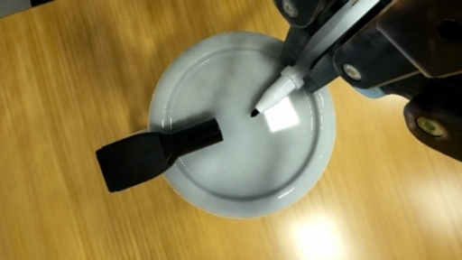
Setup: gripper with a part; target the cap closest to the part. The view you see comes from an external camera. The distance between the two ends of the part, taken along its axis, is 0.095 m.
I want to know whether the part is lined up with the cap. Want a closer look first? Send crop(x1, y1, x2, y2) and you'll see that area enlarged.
crop(190, 30, 340, 180)
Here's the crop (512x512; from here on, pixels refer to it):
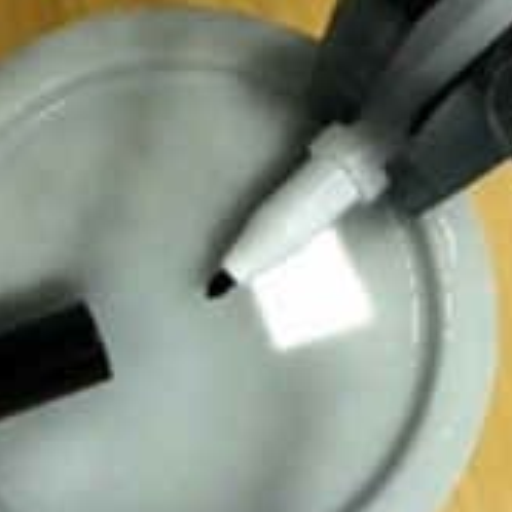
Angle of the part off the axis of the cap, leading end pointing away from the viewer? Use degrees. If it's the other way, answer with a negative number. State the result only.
3
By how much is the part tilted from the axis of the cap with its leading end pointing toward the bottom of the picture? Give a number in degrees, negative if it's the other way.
23
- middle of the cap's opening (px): [99, 338]
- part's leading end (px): [204, 299]
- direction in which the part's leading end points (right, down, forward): [-0.73, 0.68, 0.06]
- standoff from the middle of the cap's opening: 1.31 cm
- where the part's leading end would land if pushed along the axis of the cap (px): [101, 337]
